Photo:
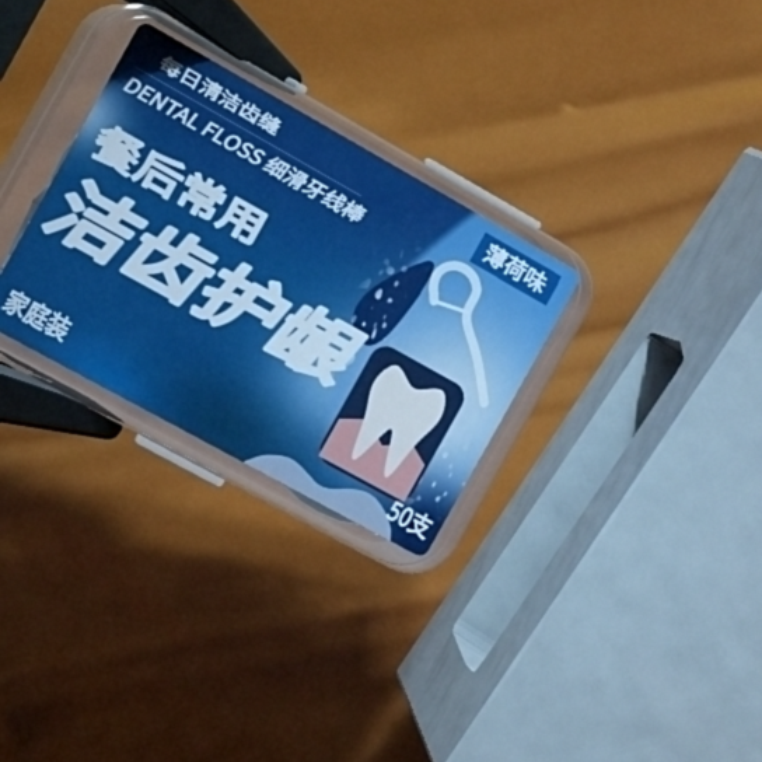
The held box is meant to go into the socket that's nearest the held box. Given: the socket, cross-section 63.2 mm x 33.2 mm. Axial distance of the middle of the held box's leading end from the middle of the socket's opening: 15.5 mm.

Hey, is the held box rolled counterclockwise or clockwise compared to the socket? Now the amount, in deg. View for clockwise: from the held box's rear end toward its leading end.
4° counterclockwise
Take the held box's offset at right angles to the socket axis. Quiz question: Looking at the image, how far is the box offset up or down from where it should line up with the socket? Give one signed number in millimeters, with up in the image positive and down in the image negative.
+5.2 mm
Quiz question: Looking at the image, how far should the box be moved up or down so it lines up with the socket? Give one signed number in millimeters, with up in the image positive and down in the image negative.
-5.2 mm
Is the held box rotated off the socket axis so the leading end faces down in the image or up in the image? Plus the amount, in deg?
4° up
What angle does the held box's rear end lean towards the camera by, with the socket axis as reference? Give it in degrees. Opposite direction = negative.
6
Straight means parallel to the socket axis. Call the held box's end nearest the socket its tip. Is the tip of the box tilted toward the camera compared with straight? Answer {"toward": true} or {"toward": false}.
{"toward": false}
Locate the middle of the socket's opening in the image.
(566, 495)
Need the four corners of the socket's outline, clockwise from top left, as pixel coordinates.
(654, 324), (690, 351), (472, 677), (449, 631)
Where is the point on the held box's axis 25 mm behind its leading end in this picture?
(375, 348)
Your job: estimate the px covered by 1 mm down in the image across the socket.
6.1
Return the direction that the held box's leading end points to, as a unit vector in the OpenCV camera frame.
[0.84, 0.45, 0.30]
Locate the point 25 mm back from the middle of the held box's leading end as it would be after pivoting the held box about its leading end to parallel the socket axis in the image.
(378, 336)
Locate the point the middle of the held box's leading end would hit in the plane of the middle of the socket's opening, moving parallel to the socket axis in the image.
(582, 468)
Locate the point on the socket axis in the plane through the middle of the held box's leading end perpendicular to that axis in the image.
(488, 445)
